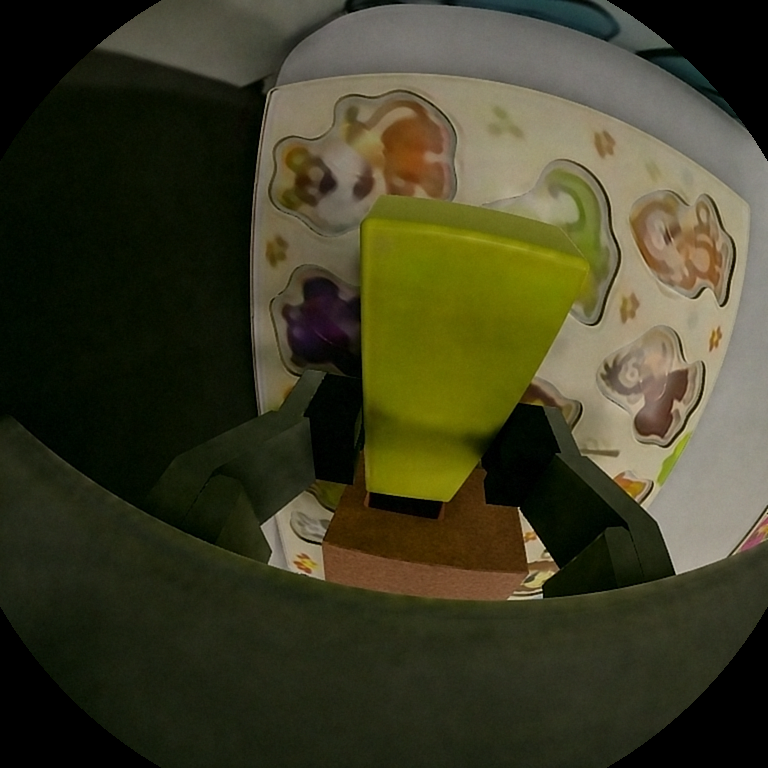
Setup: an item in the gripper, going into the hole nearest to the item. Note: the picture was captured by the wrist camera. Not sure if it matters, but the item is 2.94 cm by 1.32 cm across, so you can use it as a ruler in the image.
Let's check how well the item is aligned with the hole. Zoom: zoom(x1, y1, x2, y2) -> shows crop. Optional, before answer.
zoom(180, 250, 600, 670)
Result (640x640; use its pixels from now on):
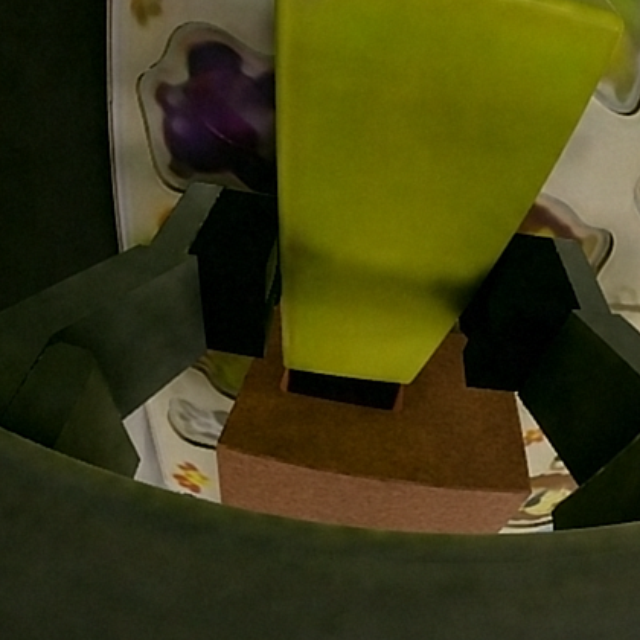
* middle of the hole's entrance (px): x=344, y=381
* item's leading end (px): x=350, y=351
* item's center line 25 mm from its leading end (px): x=365, y=303
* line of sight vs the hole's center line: 44°
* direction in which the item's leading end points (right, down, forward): [-0.04, 0.63, 0.78]
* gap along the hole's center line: 12.0 mm
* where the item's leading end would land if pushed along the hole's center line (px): x=343, y=386
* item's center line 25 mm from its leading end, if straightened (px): x=367, y=261
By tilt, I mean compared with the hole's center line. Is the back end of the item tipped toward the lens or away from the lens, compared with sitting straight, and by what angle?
Toward the lens, 26°
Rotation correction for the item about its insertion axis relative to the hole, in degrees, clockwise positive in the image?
+4
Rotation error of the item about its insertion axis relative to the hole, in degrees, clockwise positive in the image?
-4
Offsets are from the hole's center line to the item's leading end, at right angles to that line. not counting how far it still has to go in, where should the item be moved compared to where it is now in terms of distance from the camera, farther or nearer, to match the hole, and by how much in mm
farther, 1.6 mm
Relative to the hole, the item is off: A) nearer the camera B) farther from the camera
A
